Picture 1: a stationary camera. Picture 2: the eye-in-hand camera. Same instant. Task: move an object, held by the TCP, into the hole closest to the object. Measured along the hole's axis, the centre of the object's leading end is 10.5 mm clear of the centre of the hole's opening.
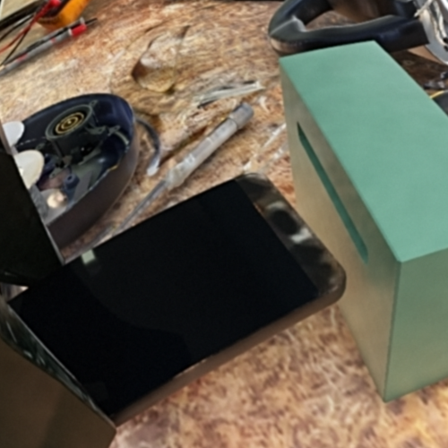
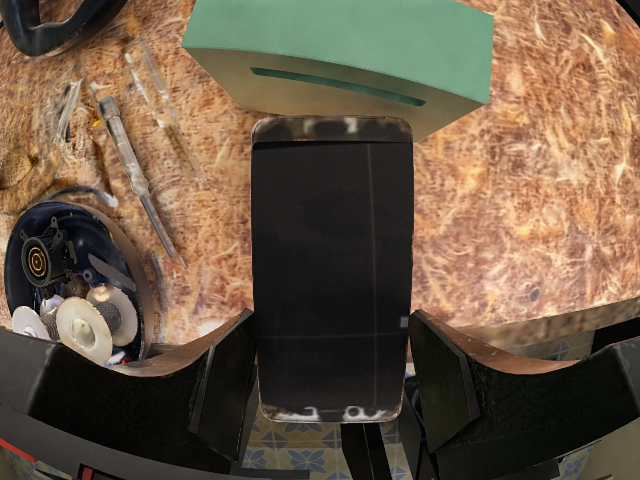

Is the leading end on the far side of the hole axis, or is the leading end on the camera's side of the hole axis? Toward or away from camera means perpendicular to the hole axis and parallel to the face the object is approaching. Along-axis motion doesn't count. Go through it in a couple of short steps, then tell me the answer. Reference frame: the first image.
The first image: leading end at [302, 222], hole at [327, 184]
The second image: leading end at [332, 116], hole at [338, 84]
Let g be the gap along the axis, d the offset away from the first image's camera, and s the offset downward in the first image
s ≈ 10.6 mm
In the first image it looks 12.4 mm out along the axis: 0.98 g + 0.21 d - 0.01 s = 12.4
In the second image it looks 0.4 mm across the axis (right is positive): -0.69 d + 0.73 s = 0.4
Solving: g = 10.5 mm, d = 10.6 mm
=> Far side

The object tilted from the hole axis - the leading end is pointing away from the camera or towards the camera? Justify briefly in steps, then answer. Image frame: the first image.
If it were straight, the object would be seen about 82° from end-on
It's seen about 72° from end-on
Its tail end leans 82 - 72 = 10° towards the camera, so its leading end points away from the camera
=> Away

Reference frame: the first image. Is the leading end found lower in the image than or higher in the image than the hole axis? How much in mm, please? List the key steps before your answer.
Leading end at [302, 222], hole at [327, 184]
Gap along the axis ≈ 10.5 mm
Pushed straight in, it lands at [329, 214]
Its miss has a component of 29.4 px down in the image
Scale that way ≈ 2.77 px/mm
Offset = 29.4 / 2.77 = 10.6 mm
=> Lower, 10.6 mm

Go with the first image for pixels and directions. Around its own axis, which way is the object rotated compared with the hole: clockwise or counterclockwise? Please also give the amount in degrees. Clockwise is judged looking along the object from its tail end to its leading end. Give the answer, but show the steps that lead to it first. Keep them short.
Across its leading end, its midline runs from [264, 177] to [349, 280]
Matched to the hole, that would run from [264, 175] to [349, 281]
So it's rolled about 1° counterclockwise
=> Counterclockwise, 1°

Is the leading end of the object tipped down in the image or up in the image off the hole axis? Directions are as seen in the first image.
Up

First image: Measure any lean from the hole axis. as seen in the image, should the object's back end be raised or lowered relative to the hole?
it should be raised.

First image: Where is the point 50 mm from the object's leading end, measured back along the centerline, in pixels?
[176, 285]

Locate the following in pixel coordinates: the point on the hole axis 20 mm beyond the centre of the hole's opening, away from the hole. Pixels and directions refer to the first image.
[271, 200]

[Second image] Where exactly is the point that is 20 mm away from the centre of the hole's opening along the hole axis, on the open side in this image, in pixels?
[328, 130]

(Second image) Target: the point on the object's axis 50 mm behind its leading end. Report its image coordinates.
[332, 229]

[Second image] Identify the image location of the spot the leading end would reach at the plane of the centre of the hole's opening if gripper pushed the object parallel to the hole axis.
[336, 95]

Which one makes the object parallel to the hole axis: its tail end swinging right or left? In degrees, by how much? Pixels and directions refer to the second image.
Left, 11°

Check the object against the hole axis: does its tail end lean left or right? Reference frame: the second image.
Right
